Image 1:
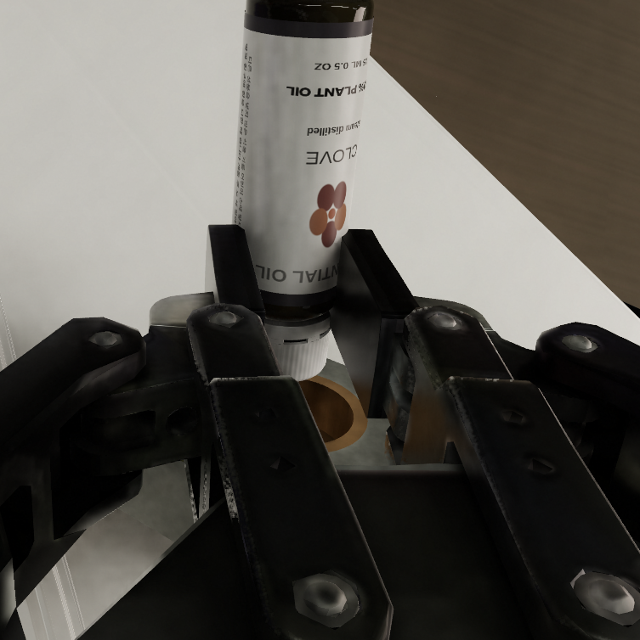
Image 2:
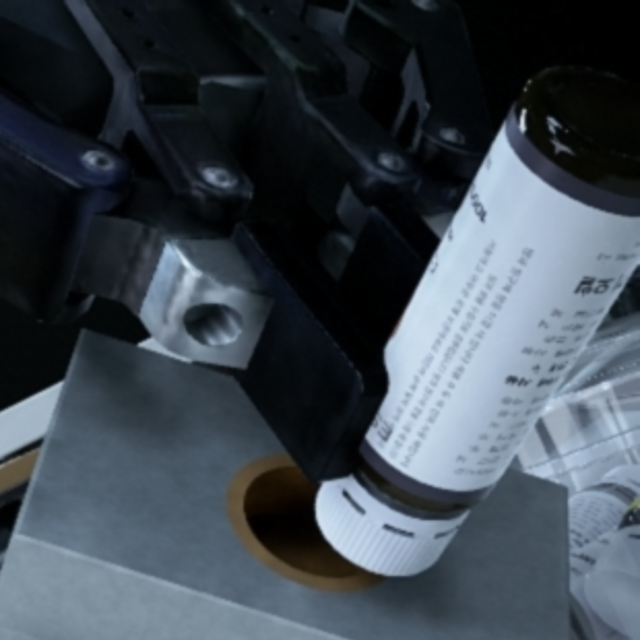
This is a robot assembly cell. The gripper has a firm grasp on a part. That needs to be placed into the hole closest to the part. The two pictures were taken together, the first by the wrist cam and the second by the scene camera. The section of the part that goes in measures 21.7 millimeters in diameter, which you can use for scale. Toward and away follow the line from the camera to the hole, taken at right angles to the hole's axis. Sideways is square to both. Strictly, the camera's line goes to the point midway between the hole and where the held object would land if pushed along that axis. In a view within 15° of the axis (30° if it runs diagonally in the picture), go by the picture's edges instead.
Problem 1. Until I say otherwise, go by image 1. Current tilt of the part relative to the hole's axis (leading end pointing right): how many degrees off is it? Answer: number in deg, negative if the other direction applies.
1

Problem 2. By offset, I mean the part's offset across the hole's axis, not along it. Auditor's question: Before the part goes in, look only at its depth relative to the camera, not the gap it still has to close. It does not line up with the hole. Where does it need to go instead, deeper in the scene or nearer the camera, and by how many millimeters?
Nearer the camera, 8.0 mm

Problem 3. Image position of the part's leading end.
x=277, y=358

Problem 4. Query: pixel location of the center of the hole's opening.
x=296, y=408

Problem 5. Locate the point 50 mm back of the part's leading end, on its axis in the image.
x=296, y=140

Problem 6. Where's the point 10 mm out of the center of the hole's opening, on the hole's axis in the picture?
x=301, y=369

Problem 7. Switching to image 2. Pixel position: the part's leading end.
x=376, y=527

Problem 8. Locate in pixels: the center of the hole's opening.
x=315, y=520

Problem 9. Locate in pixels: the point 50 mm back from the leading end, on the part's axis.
x=515, y=285

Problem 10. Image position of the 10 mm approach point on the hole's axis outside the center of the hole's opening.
x=335, y=478

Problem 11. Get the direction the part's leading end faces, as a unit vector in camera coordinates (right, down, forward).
[-0.26, 0.66, 0.70]

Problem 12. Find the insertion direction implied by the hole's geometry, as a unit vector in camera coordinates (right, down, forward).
[-0.24, 0.66, 0.71]

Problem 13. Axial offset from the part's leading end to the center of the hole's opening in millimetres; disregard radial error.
7.1 mm

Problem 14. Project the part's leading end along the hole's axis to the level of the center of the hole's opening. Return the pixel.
x=360, y=556

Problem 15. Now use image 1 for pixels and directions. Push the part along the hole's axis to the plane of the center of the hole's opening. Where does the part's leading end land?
x=274, y=385

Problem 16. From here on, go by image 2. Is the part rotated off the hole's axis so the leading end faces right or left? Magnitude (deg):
left, 1°
